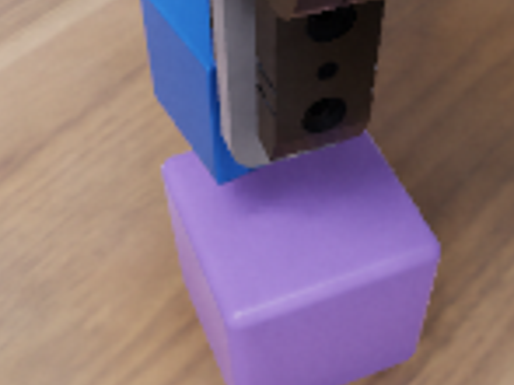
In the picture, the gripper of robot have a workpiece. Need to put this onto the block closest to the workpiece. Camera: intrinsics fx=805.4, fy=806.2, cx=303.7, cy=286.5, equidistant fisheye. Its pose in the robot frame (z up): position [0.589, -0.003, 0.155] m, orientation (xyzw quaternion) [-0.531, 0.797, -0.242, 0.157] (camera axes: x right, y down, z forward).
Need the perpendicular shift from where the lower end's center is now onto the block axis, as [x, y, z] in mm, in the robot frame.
[-7.8, -5.4, 0.0]

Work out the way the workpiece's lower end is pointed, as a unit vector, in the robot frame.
[0.01, 0.01, -1.00]

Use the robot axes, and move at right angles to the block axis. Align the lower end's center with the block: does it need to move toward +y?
No

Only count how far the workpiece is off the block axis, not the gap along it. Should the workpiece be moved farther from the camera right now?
No

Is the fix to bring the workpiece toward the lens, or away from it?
Toward the lens, 5.5 mm.

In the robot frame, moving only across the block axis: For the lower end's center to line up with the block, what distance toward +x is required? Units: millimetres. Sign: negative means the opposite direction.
-7.8

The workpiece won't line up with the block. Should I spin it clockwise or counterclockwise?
Spin it 8.7° clockwise.

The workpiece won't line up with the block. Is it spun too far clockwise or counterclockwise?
It's spun 8.7° too far counterclockwise.
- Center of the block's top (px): [295, 198]
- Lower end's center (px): [249, 112]
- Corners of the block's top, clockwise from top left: [159, 156], [349, 100], [444, 247], [229, 322]
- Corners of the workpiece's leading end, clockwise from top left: [153, 96], [275, 48], [350, 131], [218, 188]
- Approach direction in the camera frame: [-0.01, 0.55, 0.83]
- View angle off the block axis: 39.8°
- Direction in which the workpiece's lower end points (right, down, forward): [-0.02, 0.55, 0.84]
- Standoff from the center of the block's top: 17.2 mm
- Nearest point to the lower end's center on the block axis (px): [295, 133]
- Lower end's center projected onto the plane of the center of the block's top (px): [253, 178]
